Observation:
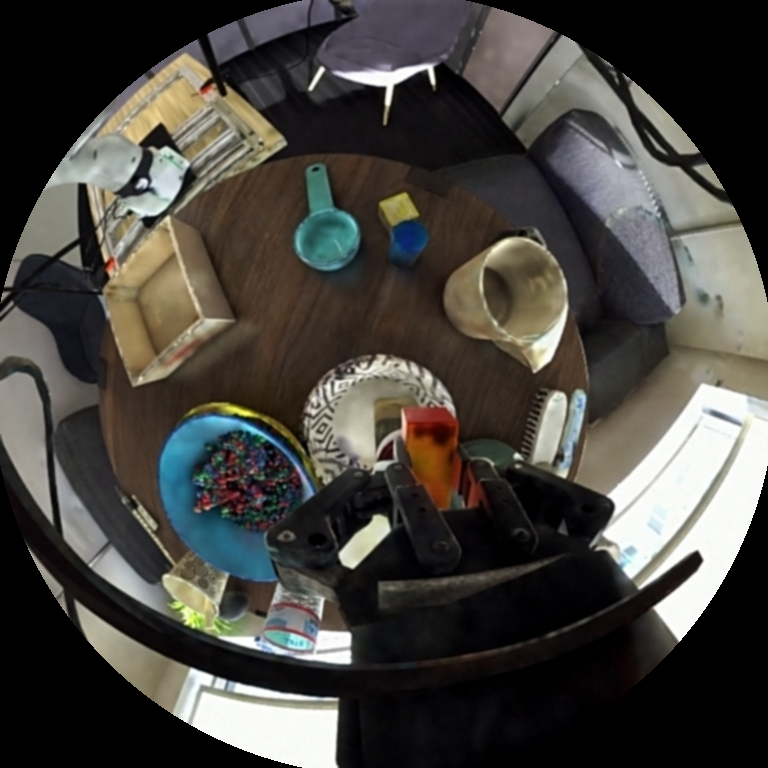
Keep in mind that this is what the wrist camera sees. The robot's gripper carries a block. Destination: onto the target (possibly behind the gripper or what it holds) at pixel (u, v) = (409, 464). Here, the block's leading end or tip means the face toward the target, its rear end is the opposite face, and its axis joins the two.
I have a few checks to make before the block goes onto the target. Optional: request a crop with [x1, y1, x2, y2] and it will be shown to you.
[340, 350, 510, 520]
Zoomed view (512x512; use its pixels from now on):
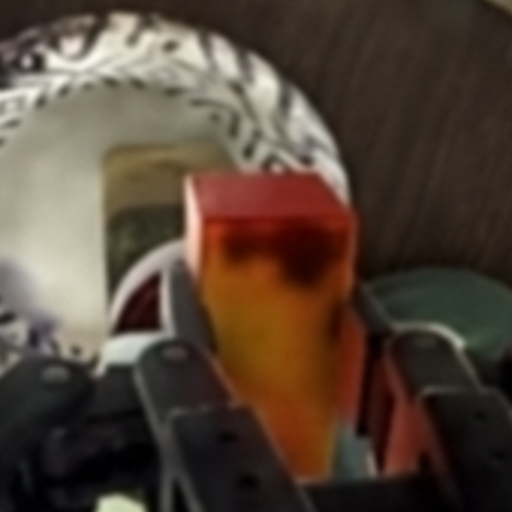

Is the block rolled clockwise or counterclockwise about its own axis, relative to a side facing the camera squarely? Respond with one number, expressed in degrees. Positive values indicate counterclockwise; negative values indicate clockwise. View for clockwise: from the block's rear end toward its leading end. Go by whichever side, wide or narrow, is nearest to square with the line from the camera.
-21

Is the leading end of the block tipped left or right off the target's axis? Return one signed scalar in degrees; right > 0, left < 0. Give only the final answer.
1

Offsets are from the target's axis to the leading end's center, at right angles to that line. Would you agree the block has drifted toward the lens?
Yes

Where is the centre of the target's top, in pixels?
[208, 344]

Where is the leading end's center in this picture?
[248, 299]

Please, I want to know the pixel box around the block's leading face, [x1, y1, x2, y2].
[182, 169, 319, 414]

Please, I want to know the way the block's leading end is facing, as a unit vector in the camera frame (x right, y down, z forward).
[-0.02, -0.20, 0.98]

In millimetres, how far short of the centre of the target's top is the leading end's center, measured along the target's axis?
1.3 mm

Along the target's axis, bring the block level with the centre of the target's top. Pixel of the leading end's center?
[247, 297]
